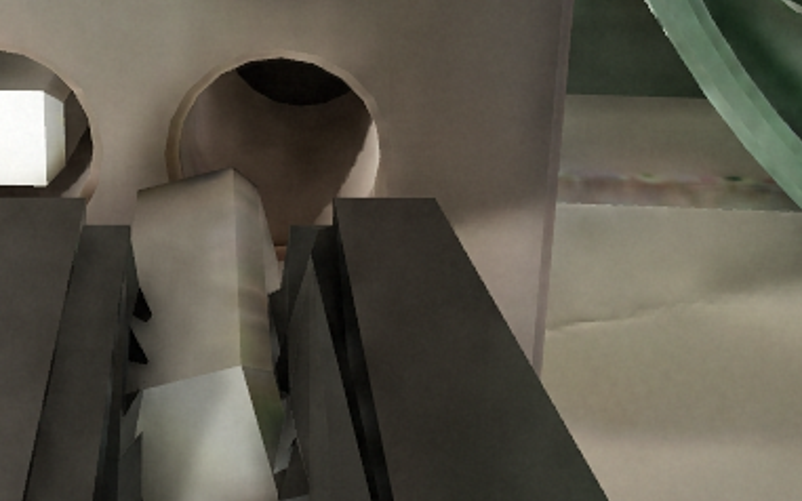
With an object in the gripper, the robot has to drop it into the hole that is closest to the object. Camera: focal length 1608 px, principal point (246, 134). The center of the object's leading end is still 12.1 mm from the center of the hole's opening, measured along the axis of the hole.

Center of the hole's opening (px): (278, 157)
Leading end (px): (209, 229)
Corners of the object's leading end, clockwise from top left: (137, 190), (251, 161), (280, 267), (169, 295)
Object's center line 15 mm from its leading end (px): (209, 352)
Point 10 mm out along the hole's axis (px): (266, 221)
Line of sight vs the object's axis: 20 degrees
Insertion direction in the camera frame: [0.08, -0.32, 0.94]
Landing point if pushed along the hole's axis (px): (230, 151)
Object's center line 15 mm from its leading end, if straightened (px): (174, 361)
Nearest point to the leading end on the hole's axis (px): (263, 236)
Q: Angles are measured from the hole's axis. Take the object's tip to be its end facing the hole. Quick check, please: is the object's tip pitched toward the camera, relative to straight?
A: No
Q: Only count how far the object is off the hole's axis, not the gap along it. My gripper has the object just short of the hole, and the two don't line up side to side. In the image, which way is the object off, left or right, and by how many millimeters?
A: Left, 2.8 mm
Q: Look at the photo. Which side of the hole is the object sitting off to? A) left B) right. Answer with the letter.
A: A
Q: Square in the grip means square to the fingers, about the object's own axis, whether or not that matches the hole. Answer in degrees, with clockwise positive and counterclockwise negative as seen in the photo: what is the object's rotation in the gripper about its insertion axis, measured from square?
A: -15°
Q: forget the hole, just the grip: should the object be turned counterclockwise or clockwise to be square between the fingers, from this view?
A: clockwise
